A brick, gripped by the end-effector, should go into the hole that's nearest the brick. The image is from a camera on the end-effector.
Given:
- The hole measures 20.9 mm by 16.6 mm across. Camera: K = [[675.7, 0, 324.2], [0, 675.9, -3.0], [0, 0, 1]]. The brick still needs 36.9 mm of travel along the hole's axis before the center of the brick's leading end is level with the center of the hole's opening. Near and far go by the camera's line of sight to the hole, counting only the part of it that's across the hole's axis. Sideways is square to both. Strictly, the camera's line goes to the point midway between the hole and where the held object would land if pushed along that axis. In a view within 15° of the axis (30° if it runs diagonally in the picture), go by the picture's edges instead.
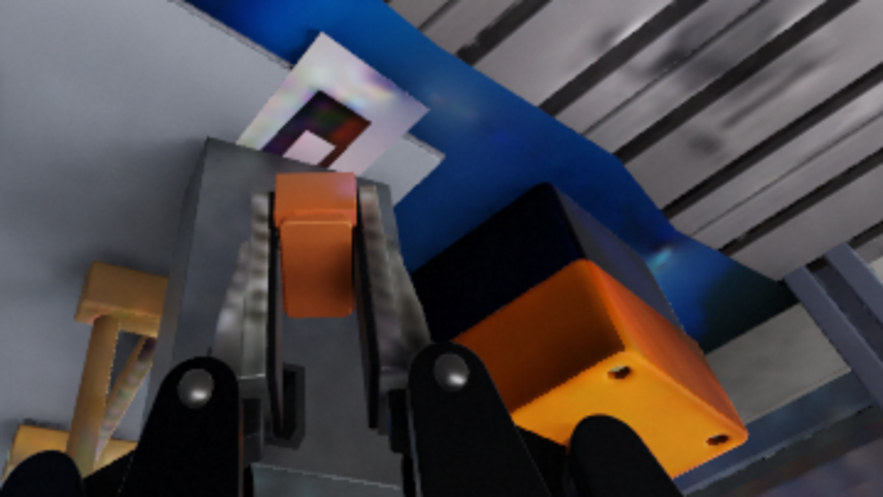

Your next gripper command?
Tilt the brick's tail end 19 deg right and 13 deg away from the camera, pivoting on its leading end. Move the brick 2 mm towards the camera. Then guide it straight in.

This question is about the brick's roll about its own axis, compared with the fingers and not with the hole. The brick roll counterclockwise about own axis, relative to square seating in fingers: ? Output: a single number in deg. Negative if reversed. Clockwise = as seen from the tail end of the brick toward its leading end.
-2

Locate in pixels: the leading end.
[319, 296]

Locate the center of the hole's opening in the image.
[255, 397]

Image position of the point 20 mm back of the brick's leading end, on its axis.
[316, 235]

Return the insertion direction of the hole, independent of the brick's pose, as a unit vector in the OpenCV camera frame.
[-0.37, 0.82, 0.44]

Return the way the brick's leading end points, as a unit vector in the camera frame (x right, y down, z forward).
[0.02, 0.85, 0.53]

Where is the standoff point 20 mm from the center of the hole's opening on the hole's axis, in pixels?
[284, 347]

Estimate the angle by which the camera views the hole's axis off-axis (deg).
35

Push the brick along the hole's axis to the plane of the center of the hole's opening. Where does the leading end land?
[263, 392]
